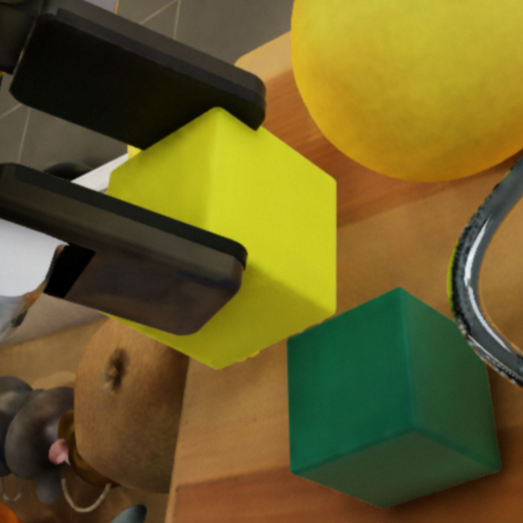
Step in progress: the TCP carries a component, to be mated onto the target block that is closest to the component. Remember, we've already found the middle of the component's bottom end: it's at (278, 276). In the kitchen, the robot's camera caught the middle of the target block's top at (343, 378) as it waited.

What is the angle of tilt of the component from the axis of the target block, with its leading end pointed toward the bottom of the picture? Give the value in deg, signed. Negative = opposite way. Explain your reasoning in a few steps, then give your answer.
Leading end at (278, 276)
20 mm back along its center line: (194, 225)
If it were straight, that would be at (197, 229)
The difference has a component of 2.0 px toward the top of the picture
At about 5.97 px/mm, that's 2.0 / 5.97 = 0.3 mm
Its back end leans asin(0.3 / 20) = 1° that way, so its leading end points toward the bottom of the picture
So: 1
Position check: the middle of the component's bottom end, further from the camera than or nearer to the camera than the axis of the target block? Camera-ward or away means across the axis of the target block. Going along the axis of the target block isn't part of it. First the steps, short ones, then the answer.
Leading end at (278, 276), target block at (343, 378)
Gap along the axis ≈ 18.2 mm
Pushed straight on, it lands at (342, 313)
Its miss has a component of 32.4 px further from the camera
Scale that way ≈ 3.66 px/mm
Offset = 32.4 / 3.66 = 8.9 mm
So: further
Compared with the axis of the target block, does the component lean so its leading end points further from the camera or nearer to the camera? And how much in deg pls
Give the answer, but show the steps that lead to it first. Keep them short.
If it were straight, the component would be seen about 51° from end-on
It's seen about 55° from end-on
Its back end leans 55 - 51 = 4° further from the camera, so its leading end points nearer to the camera
So: 4° nearer
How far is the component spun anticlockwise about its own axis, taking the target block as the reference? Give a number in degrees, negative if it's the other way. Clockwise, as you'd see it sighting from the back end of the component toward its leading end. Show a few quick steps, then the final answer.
Across its leading end, its midline runs from (275, 345) to (281, 212)
Matched to the target block, that would run from (277, 345) to (280, 213)
So it's rolled about 1° clockwise
So: -1
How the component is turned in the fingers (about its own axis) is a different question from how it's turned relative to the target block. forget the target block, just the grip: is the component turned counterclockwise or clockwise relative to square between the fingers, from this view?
counterclockwise
